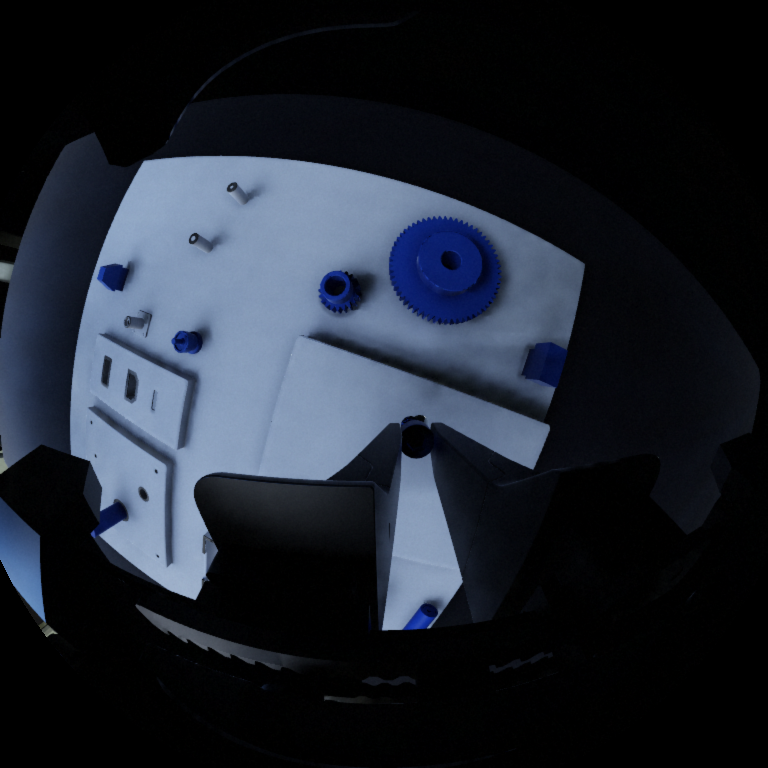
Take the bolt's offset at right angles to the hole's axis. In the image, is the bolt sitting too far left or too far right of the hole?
Left
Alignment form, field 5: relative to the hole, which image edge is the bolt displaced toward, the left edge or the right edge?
Left edge
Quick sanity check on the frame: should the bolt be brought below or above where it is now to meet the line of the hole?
Below
